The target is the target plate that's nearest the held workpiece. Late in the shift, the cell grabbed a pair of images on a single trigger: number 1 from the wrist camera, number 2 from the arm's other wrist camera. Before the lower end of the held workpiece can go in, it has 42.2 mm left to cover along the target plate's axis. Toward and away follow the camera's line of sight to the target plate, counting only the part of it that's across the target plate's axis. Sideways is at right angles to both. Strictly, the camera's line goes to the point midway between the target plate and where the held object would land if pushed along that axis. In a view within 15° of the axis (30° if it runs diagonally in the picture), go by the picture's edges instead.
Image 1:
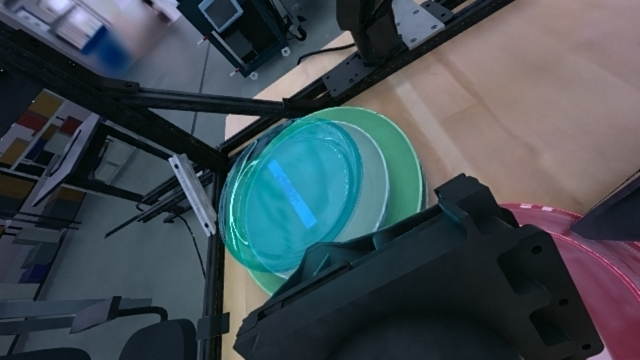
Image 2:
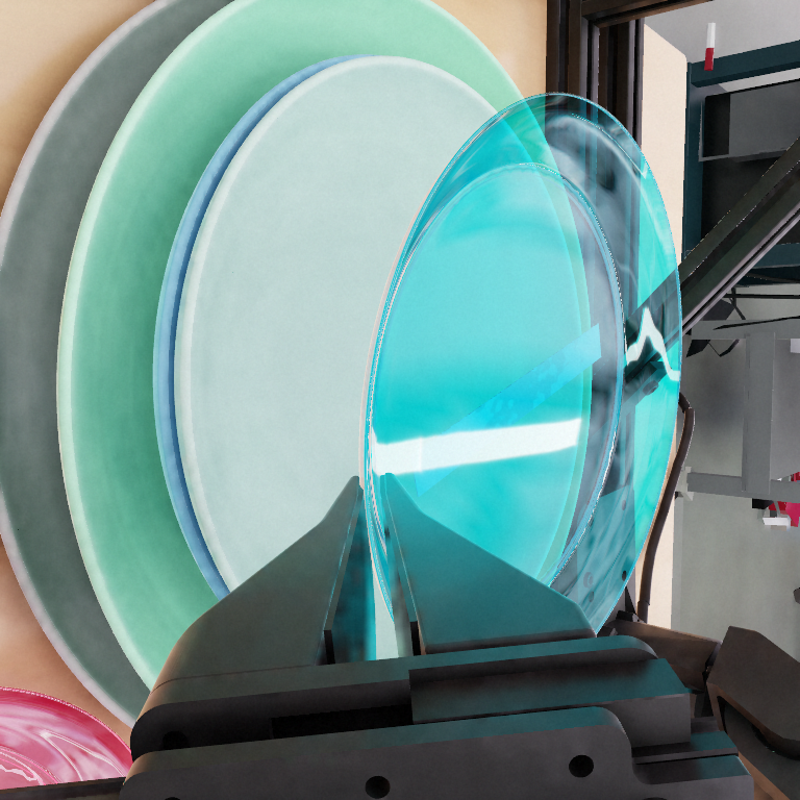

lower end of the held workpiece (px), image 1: (289, 189)
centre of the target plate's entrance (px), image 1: (304, 190)
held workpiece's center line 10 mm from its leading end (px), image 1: (284, 185)
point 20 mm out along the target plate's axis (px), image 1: (295, 184)
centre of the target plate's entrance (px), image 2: (435, 376)
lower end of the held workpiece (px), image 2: (518, 399)
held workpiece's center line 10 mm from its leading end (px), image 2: (550, 404)
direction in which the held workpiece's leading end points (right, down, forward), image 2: [-0.77, -0.12, 0.63]
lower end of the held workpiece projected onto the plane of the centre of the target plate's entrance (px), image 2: (400, 394)
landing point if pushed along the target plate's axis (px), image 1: (311, 202)
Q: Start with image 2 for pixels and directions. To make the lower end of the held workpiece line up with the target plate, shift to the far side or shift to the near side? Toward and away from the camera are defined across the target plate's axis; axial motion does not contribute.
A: far side
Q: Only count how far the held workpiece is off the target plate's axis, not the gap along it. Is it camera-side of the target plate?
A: Yes.
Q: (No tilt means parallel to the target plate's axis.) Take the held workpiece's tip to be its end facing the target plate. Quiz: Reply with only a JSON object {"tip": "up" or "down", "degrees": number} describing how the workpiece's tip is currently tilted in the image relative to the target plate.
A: {"tip": "up", "degrees": 5}
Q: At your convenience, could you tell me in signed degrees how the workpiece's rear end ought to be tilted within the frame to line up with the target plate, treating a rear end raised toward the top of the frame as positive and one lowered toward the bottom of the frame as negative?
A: +5°
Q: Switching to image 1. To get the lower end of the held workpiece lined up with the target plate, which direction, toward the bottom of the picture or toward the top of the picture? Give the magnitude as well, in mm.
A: up, 7.4 mm
